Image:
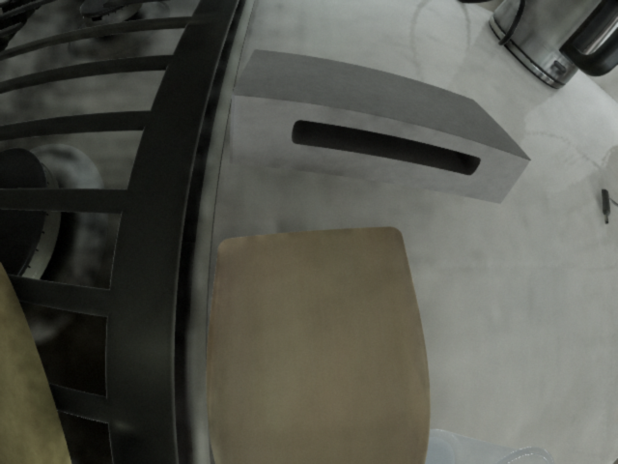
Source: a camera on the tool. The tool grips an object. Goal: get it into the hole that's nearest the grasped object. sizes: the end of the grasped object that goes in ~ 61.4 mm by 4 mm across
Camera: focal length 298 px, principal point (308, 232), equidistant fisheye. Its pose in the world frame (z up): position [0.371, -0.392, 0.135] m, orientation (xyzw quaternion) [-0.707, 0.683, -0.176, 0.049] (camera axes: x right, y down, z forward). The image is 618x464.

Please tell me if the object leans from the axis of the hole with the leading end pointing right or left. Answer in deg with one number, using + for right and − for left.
3

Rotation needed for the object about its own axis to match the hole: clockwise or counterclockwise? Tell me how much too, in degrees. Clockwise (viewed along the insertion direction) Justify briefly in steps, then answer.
Across its leading end, its midline runs from (227, 237) to (391, 225)
Matched to the hole, that would run from (223, 226) to (386, 235)
So it's rolled about 15° counterclockwise
So: Clockwise, 15°

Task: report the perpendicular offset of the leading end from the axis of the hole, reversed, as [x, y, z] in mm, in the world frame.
[10.3, -23.5, 25.8]

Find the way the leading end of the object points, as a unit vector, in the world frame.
[0.98, 0.01, -0.20]

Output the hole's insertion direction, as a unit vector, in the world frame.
[0.92, -0.03, -0.39]

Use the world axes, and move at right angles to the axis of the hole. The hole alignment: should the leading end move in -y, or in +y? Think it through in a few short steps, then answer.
Move right ≈ 33.1 mm, along [0.14, -0.91, 0.40]
Move away from the camera ≈ -15.3 mm, along [-0.37, -0.42, -0.83]
y: 33.1 × -0.91 + -15.3 × -0.42 = -23.7 mm
So: -y

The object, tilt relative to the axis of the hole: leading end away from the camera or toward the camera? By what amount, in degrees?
Toward, 12°

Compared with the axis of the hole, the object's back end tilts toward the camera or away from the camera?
Away

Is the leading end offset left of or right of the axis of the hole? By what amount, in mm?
Left, 33.1 mm

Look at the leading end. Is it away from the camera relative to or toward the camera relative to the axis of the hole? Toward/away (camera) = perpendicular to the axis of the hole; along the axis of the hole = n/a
Away

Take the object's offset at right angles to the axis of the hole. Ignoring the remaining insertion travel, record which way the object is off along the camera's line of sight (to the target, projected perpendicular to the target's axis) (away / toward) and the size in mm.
Away, 15.3 mm

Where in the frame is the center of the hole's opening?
(397, 148)

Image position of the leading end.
(308, 231)

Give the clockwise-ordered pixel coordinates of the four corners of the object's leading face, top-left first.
(225, 235), (392, 223), (391, 227), (228, 239)

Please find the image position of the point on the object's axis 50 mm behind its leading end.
(316, 395)

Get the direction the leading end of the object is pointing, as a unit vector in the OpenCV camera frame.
[-0.04, -0.87, 0.49]

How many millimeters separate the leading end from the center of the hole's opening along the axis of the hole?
12.4 mm

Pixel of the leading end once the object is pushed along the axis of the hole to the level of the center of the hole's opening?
(307, 204)
